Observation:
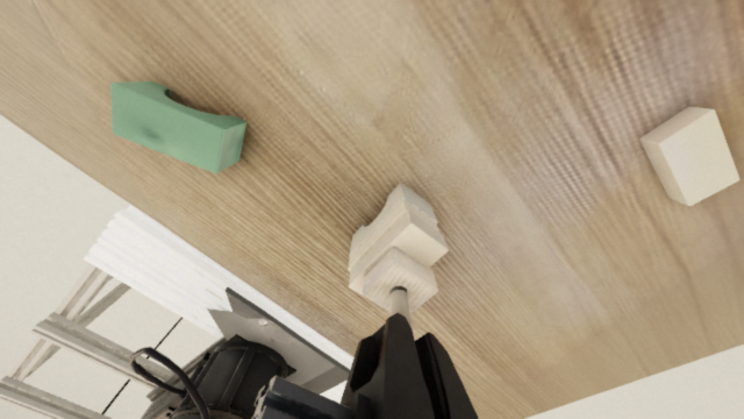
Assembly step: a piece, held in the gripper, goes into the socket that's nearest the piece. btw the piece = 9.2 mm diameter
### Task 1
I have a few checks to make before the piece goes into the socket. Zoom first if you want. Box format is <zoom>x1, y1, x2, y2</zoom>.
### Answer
<zoom>350, 230, 470, 350</zoom>
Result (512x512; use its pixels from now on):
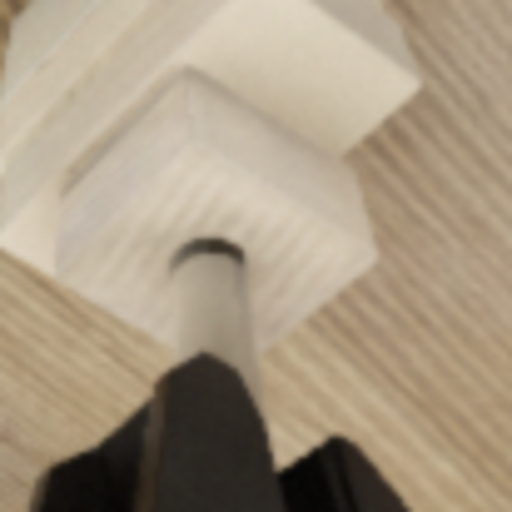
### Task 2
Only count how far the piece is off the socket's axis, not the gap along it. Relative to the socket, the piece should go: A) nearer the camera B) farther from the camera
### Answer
B
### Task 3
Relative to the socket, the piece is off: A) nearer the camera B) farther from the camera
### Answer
A
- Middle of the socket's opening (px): (209, 268)
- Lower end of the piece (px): (209, 279)
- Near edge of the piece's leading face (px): (207, 251)
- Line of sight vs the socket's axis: 46°
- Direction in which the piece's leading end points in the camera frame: [0.02, -0.45, 0.89]
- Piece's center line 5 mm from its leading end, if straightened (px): (212, 311)
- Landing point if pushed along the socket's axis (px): (207, 259)
